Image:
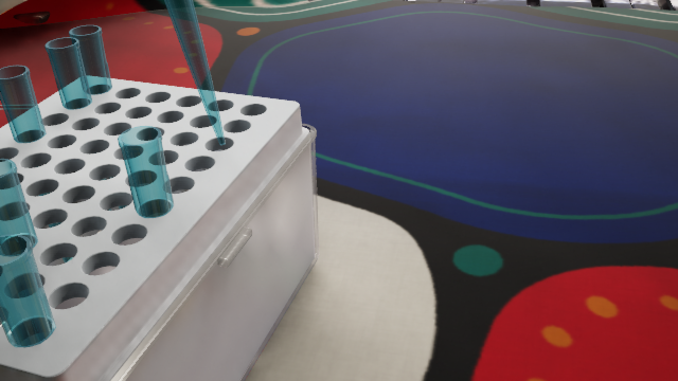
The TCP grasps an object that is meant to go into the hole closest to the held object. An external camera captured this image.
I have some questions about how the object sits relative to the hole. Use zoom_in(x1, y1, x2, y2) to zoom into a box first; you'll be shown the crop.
zoom_in(130, 20, 310, 200)
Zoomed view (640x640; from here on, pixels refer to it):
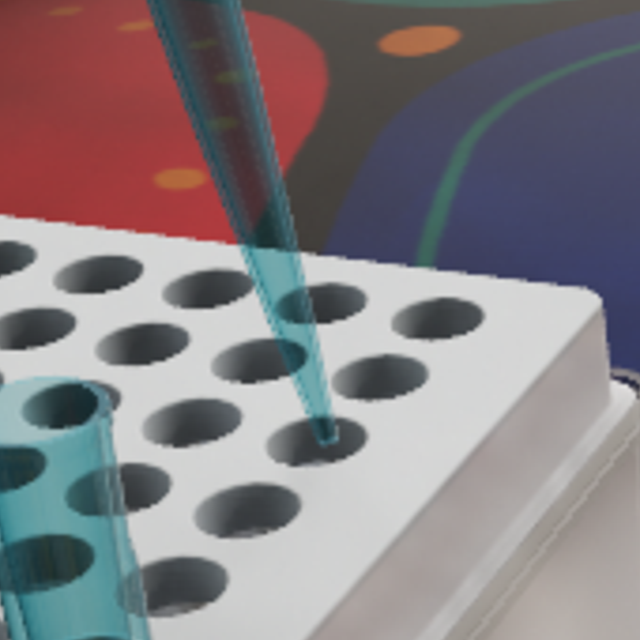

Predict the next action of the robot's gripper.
Swing the object's back end 9° to the right and 12° toward the viewer, pivoting on its leading end. Move the object 2.2 mm away from the viewer. Then push it straight in.

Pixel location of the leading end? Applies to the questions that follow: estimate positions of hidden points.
(328,441)

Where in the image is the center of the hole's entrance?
(315,440)

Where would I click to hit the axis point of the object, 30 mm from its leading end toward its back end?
(205,40)

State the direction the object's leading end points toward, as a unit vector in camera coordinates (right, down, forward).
[0.22, 0.90, 0.37]

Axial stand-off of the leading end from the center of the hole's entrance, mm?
0.9 mm

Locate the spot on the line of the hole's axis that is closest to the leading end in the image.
(314,429)

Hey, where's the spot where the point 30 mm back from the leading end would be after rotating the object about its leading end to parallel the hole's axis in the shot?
(273,50)

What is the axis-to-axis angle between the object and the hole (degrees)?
15°
